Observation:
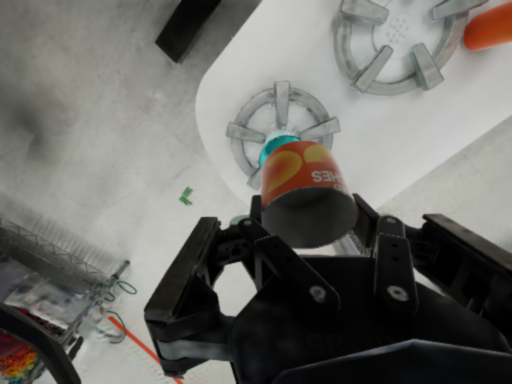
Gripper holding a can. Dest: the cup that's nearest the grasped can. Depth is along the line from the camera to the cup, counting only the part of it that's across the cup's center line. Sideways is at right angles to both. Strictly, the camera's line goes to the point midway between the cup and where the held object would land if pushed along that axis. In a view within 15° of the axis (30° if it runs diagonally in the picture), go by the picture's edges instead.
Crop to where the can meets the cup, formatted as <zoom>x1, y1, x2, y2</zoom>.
<zoom>220, 100, 370, 250</zoom>
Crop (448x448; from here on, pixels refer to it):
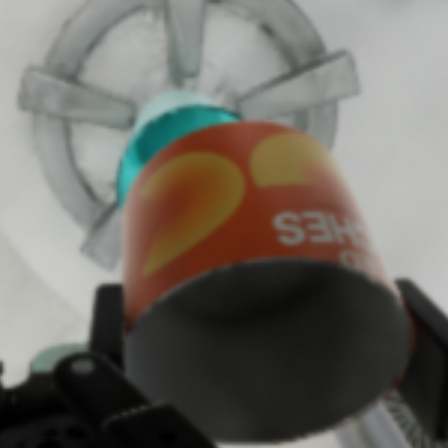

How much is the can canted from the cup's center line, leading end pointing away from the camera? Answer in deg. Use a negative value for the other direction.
-17

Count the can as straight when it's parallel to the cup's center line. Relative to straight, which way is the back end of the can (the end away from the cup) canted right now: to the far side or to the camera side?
Far side

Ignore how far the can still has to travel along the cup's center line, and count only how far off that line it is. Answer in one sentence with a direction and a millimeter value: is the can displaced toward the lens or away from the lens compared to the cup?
It is displaced 9.7 mm away from the lens.

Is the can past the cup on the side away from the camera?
Yes

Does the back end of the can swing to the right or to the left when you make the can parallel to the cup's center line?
Right

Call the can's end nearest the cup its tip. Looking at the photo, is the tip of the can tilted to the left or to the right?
To the right.

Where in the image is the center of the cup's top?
[195, 186]

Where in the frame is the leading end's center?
[233, 219]

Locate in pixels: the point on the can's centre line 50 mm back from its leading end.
[259, 349]

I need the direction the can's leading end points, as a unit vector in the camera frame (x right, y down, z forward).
[0.02, -0.67, 0.74]

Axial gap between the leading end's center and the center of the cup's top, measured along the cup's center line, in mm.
Unclear from this far: probably 1 to 22 mm. A closer look would help.

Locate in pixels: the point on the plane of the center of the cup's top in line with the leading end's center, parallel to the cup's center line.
[227, 205]
